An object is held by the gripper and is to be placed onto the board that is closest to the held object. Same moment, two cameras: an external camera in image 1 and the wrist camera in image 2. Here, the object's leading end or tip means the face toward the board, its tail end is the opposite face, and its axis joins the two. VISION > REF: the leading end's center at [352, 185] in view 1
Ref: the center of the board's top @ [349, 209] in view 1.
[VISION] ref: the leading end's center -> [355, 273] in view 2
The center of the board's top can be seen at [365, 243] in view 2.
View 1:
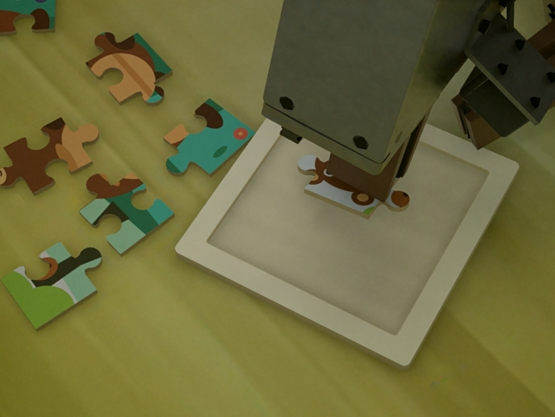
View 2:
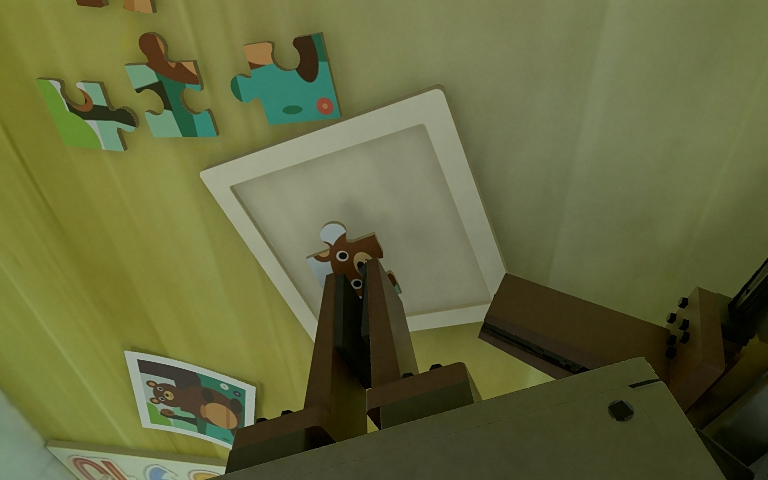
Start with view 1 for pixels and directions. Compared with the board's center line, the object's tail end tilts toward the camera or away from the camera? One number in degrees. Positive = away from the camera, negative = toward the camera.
14
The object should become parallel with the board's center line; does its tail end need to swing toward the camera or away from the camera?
Toward
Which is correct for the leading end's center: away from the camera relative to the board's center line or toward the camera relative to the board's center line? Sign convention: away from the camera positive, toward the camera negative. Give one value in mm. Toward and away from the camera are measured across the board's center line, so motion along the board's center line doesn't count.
-0.4
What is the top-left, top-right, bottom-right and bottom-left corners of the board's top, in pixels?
[309, 95], [490, 174], [395, 339], [205, 245]
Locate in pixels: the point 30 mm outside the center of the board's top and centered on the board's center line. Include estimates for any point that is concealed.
[350, 169]
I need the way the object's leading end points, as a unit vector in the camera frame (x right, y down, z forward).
[-0.03, 0.72, 0.69]
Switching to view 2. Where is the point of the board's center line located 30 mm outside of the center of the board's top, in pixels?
[347, 289]
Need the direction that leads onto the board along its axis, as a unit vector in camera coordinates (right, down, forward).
[0.20, -0.59, 0.78]
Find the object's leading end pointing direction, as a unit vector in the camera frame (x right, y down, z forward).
[0.00, -0.46, 0.89]
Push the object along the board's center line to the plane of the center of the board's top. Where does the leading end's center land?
[366, 244]
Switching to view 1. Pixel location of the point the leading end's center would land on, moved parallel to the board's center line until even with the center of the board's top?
[351, 210]
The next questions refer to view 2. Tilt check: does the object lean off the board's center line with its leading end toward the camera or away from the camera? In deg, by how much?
Away, 12°
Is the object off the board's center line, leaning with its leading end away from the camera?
Yes
